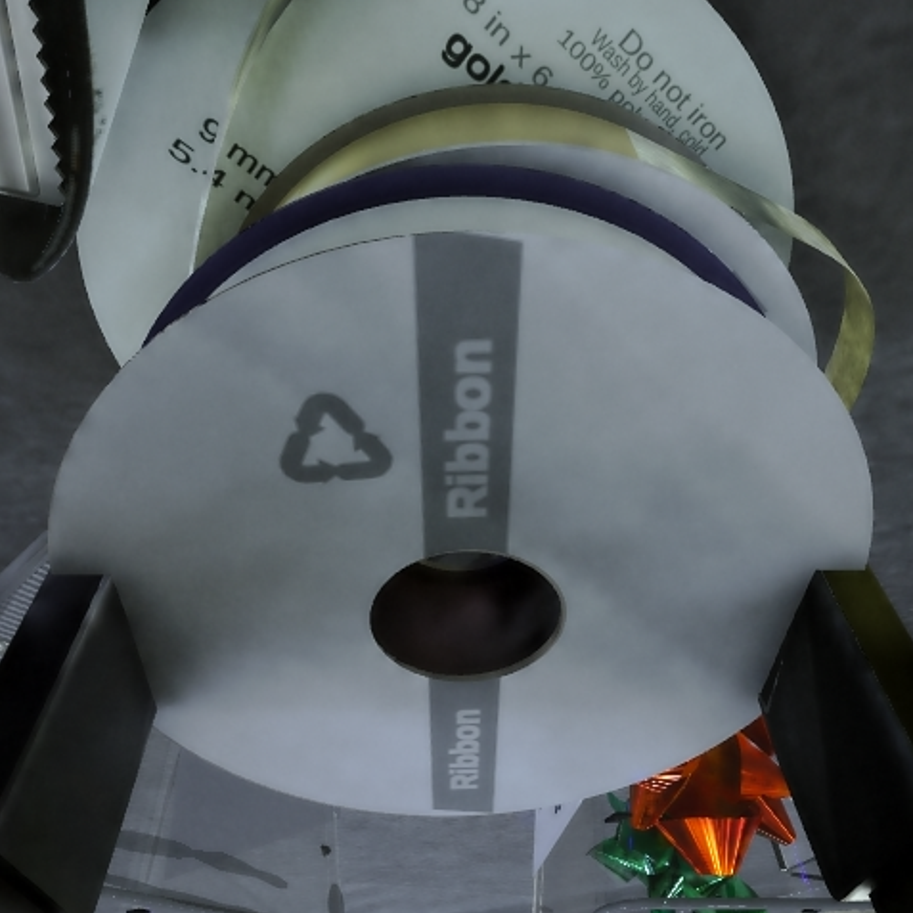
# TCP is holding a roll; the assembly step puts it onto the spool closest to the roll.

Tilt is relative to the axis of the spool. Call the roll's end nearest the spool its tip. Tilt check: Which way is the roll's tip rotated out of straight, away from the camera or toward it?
The tip is rotated 9° away from the camera.

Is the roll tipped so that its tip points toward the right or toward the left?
Its tip points toward the left.

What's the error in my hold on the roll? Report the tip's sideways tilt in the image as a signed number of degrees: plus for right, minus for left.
-2°

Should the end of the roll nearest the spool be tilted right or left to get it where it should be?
right

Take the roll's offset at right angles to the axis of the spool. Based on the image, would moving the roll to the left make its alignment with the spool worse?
Yes

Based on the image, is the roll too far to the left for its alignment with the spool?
Yes

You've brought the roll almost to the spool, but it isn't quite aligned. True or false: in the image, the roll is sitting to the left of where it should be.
True
